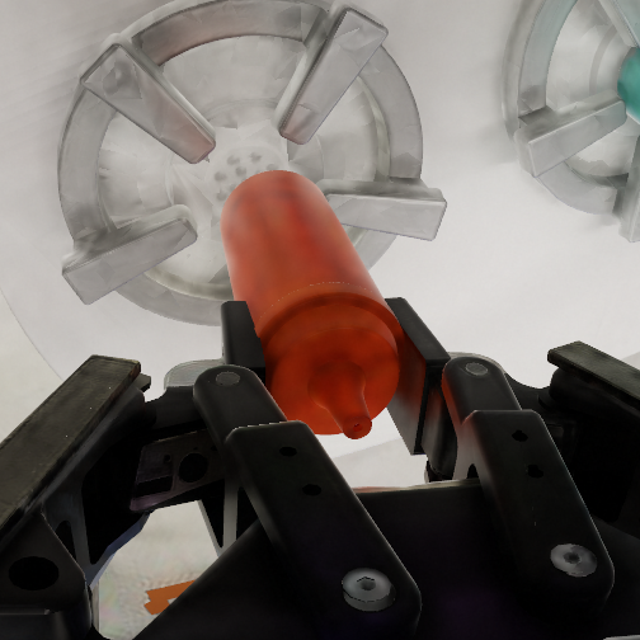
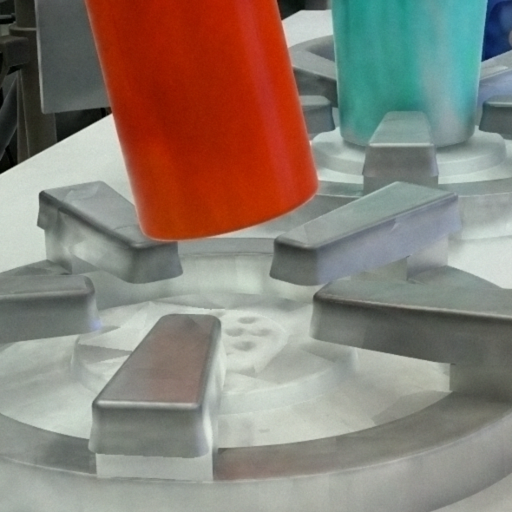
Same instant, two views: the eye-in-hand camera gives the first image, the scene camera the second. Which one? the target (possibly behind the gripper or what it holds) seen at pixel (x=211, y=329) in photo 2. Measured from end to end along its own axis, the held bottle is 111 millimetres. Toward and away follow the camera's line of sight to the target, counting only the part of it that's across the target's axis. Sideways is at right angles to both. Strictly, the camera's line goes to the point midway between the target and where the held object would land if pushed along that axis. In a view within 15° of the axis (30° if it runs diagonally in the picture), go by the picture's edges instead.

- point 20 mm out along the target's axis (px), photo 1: (260, 210)
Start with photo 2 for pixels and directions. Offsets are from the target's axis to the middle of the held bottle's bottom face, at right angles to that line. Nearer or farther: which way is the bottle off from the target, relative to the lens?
Farther
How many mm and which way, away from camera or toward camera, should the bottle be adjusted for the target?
2.0 mm toward the camera.
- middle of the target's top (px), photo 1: (249, 182)
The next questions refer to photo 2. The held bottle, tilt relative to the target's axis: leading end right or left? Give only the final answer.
right
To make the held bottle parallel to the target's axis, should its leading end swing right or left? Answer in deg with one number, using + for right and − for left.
-13
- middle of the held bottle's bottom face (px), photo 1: (275, 222)
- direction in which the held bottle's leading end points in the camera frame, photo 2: [0.27, 0.93, 0.24]
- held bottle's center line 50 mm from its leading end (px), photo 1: (301, 286)
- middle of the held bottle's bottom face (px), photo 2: (230, 211)
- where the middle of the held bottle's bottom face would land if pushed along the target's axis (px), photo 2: (233, 325)
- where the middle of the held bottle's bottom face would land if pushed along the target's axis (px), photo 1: (260, 187)
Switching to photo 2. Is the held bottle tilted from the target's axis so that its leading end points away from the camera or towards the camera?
towards
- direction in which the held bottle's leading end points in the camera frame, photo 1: [-0.03, -0.38, 0.93]
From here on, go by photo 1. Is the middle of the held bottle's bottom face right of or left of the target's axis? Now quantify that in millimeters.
right, 2.9 mm
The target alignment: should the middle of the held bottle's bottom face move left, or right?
left
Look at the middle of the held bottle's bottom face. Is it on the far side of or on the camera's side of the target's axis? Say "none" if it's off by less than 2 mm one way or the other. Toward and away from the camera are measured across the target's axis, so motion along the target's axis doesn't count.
far side
